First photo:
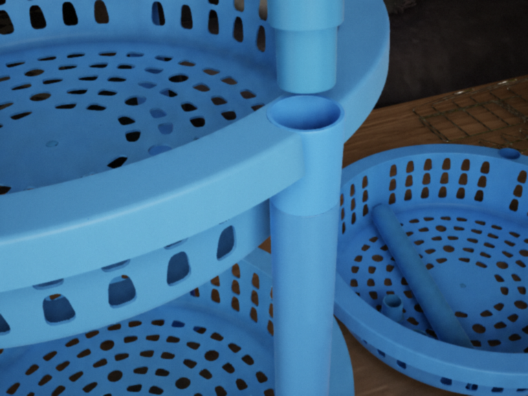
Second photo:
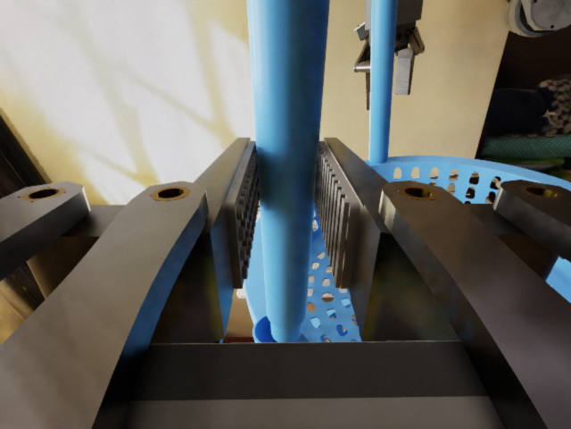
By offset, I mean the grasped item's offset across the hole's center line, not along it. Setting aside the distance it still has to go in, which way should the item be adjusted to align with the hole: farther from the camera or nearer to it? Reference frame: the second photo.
Farther
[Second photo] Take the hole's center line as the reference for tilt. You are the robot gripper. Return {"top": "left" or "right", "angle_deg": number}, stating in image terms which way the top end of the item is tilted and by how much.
{"top": "right", "angle_deg": 7}
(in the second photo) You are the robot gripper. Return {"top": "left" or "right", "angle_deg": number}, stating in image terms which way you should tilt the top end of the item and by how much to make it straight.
{"top": "left", "angle_deg": 7}
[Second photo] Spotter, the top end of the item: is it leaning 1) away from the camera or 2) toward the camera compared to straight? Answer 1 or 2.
2
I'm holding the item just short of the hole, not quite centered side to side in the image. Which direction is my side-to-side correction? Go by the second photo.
Leftward.
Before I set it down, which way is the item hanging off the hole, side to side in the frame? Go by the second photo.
Right
